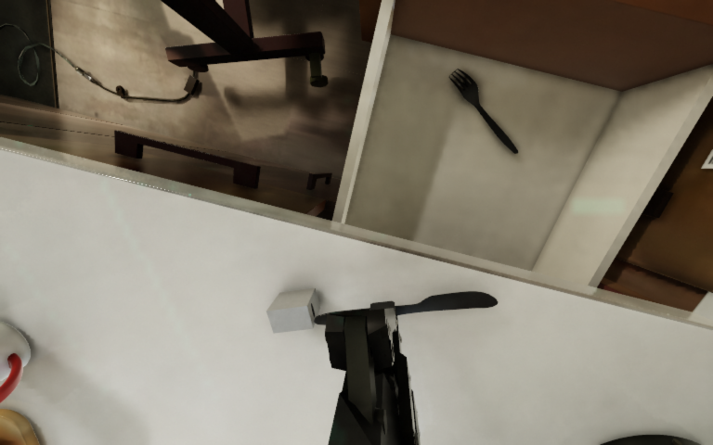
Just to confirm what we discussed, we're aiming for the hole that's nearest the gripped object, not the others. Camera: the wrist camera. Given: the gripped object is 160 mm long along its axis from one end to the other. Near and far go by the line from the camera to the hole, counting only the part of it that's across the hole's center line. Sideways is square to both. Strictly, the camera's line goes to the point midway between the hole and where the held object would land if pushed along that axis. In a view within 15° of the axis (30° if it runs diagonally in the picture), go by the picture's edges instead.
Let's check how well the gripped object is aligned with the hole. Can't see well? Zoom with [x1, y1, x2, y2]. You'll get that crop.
[260, 270, 360, 370]
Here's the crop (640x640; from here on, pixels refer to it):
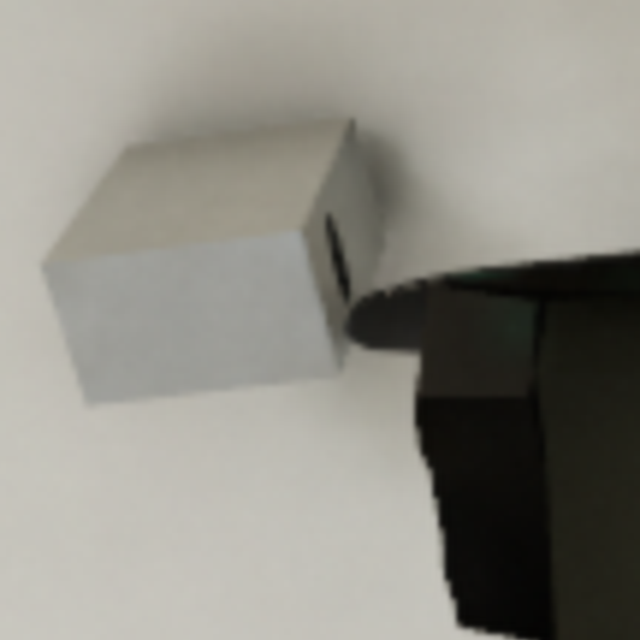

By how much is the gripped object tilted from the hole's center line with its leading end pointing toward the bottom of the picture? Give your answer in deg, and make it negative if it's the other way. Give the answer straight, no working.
1

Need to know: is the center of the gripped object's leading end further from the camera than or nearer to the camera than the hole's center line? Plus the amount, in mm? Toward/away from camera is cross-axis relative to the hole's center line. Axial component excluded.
Can't tell exactly from this view: probably between 12.0 mm nearer and 0.0 mm. A closer look or another angle would help.

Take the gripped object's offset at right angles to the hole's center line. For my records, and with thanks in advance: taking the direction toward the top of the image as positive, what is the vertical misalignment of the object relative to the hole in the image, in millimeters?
-9.1 mm

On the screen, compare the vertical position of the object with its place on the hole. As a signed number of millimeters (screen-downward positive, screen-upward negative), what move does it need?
-9.1 mm
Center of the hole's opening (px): (338, 259)
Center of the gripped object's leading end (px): (346, 326)
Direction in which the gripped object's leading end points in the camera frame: [-0.98, 0.17, 0.10]
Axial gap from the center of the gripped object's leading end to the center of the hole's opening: 2.5 mm
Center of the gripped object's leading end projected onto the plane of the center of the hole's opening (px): (329, 328)
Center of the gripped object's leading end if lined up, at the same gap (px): (354, 257)
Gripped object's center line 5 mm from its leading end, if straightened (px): (380, 322)
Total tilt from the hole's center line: 1°
